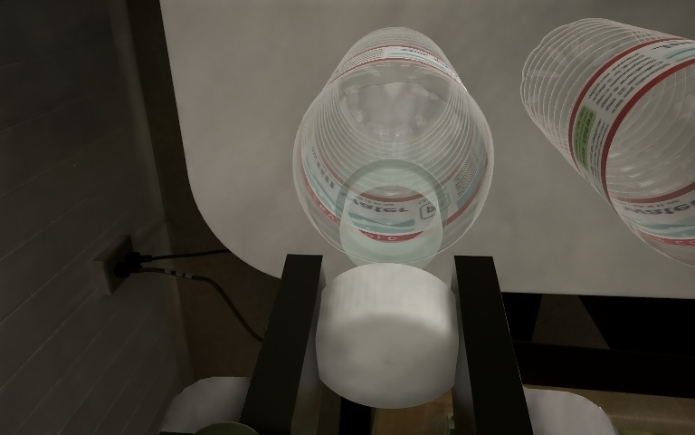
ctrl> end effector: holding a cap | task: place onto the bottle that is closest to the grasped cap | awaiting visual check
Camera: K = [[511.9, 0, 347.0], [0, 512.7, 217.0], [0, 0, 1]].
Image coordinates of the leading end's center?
[387, 317]
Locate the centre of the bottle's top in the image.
[391, 213]
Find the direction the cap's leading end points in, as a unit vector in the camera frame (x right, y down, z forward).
[0.08, -0.58, 0.81]
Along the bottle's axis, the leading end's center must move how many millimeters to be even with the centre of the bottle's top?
36.5 mm
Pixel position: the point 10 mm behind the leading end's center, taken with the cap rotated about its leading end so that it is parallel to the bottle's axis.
[386, 352]
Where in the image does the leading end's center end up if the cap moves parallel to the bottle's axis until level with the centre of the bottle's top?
[390, 232]
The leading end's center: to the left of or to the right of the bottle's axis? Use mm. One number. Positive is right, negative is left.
-0.1
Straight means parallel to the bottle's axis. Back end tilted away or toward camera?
away
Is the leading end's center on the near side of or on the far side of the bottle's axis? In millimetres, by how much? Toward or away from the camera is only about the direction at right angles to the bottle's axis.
5.2 mm to the far side
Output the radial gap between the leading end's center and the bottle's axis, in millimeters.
5.2
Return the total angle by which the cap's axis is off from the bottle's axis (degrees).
11
